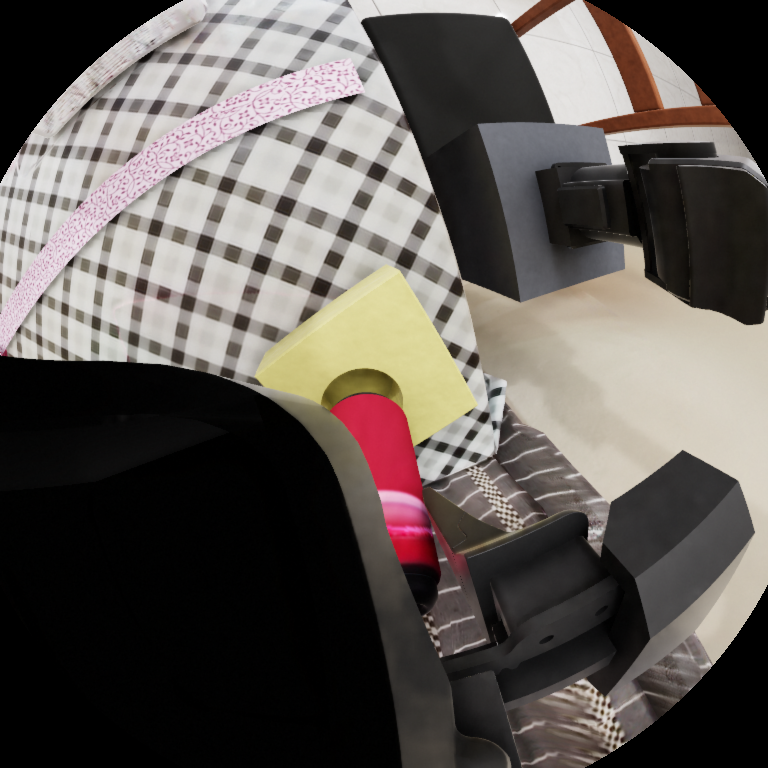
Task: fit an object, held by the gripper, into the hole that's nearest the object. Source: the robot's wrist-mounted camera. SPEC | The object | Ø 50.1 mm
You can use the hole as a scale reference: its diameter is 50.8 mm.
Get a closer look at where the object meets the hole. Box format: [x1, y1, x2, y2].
[270, 330, 450, 510]
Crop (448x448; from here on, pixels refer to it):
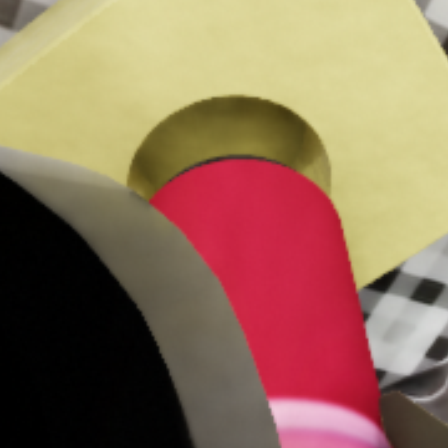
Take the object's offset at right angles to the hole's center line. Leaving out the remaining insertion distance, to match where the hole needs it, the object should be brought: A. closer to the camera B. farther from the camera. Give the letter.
A
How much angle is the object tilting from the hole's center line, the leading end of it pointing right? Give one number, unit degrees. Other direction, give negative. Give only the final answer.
3
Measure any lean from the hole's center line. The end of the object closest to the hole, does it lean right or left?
It leans right.
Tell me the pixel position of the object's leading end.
[235, 231]
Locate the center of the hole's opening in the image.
[230, 189]
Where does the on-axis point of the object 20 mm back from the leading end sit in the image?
[242, 284]
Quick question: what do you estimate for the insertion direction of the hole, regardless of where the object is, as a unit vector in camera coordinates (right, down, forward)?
[-0.18, -0.46, 0.87]
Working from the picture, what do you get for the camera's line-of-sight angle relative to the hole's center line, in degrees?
33
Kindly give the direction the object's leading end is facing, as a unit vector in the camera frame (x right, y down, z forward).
[-0.12, -0.47, 0.87]
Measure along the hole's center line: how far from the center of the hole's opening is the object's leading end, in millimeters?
7 mm
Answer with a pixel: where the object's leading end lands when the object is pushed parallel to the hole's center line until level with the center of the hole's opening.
[232, 216]
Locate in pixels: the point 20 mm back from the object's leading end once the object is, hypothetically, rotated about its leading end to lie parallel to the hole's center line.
[247, 283]
